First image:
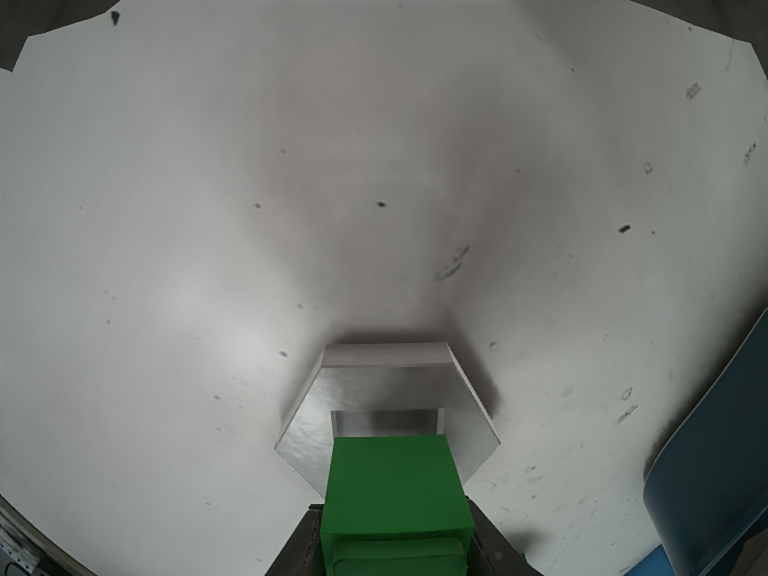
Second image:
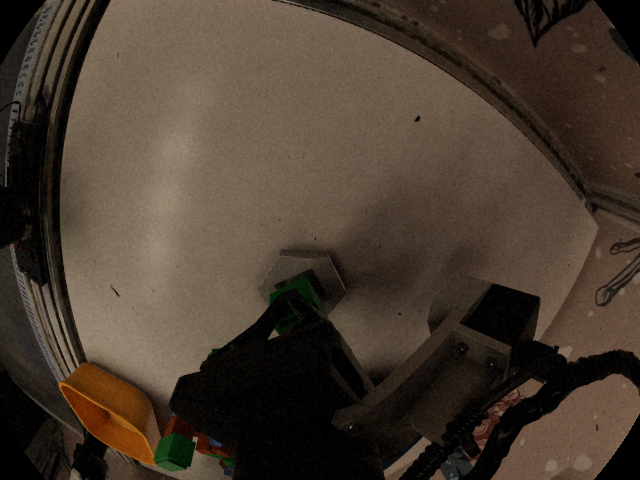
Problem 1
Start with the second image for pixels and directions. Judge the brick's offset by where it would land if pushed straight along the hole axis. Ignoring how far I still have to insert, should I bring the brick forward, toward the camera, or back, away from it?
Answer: I should bring it forward.
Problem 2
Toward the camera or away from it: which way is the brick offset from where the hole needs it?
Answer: Away
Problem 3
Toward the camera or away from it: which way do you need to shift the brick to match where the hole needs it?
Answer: Toward
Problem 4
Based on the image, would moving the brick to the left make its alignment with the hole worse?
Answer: Yes
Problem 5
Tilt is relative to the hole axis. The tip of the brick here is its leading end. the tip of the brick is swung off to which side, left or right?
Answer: left
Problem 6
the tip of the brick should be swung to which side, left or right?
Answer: right
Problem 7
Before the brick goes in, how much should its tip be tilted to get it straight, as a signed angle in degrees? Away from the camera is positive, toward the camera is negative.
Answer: -3°
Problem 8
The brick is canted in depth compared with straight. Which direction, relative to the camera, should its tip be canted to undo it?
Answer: Toward the camera
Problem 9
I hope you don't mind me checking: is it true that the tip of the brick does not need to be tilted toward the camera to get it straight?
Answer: No
